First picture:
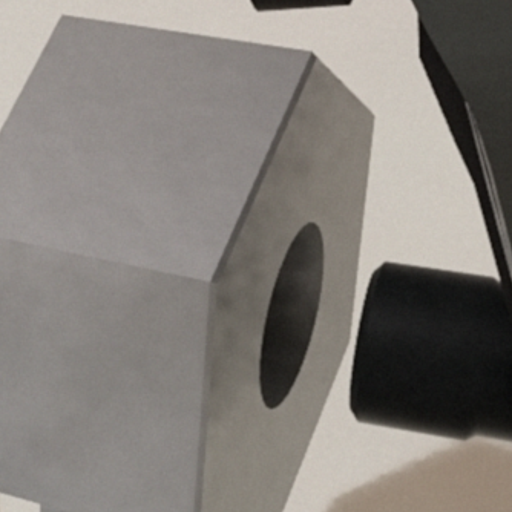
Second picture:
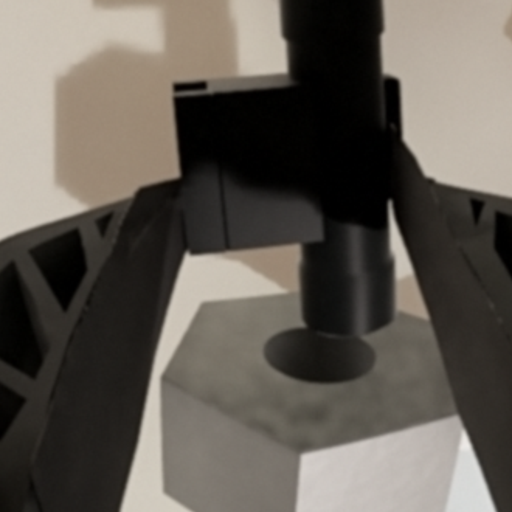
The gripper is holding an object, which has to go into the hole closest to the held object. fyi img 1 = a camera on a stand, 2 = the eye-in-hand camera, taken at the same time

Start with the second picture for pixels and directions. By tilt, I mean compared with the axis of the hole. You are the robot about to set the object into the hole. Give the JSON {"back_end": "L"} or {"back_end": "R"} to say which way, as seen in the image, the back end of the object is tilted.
{"back_end": "L"}

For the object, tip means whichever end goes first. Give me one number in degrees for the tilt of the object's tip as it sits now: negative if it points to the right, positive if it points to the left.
-8.0°

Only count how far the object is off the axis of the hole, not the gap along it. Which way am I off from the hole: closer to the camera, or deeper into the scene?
Closer to the camera.

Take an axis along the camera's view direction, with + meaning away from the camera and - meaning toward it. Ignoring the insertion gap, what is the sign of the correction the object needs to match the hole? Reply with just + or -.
+
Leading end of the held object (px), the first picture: x=362, y=340
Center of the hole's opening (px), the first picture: x=292, y=316
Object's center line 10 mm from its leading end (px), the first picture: x=459, y=355
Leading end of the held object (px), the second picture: x=349, y=318
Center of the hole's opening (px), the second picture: x=319, y=353
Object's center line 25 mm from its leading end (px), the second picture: x=342, y=189
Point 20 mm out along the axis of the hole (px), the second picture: x=328, y=259
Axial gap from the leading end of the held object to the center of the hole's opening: 9.2 mm
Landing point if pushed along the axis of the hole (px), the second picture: x=345, y=359
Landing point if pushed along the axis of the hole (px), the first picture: x=279, y=322

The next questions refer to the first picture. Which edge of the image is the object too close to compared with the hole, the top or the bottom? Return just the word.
bottom

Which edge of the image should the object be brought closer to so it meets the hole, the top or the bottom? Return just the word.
top
